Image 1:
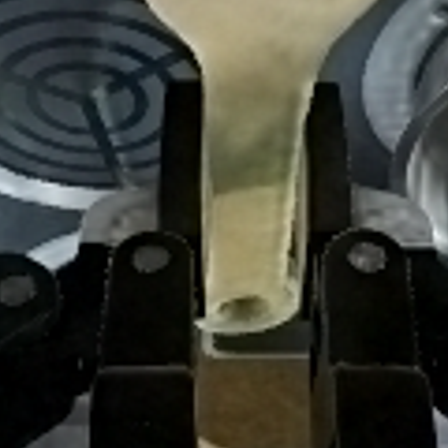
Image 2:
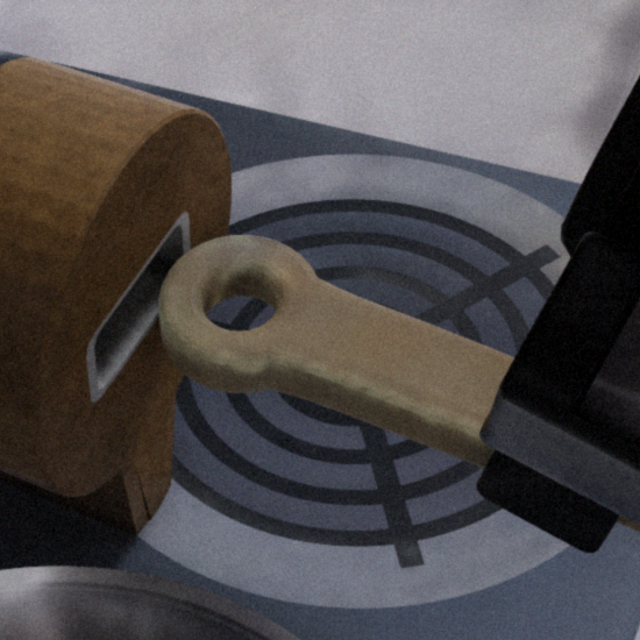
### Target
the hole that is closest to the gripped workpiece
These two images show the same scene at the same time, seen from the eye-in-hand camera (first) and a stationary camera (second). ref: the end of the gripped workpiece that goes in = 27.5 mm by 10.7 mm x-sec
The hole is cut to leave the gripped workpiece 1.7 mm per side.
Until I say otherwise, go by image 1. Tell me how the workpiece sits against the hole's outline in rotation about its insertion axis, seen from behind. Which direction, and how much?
Counterclockwise, 7.1 degrees
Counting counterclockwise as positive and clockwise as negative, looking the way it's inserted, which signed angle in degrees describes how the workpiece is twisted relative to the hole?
7.1°
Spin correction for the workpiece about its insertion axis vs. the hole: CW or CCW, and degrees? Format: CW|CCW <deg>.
CW 7.1
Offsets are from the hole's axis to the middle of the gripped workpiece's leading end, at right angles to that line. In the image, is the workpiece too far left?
Yes
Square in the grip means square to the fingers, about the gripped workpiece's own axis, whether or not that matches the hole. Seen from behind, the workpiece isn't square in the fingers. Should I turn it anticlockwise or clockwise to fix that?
clockwise
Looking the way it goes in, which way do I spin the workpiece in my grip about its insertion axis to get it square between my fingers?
Clockwise
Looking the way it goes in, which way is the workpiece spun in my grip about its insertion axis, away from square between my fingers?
Counterclockwise
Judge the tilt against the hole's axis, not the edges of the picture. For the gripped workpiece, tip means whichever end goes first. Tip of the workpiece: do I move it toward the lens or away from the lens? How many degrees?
Away from the lens, 3.7°
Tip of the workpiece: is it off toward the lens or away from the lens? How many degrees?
Toward the lens, 3.7°
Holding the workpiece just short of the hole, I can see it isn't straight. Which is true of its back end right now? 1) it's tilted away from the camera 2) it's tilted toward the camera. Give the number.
1
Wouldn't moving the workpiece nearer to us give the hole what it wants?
Yes
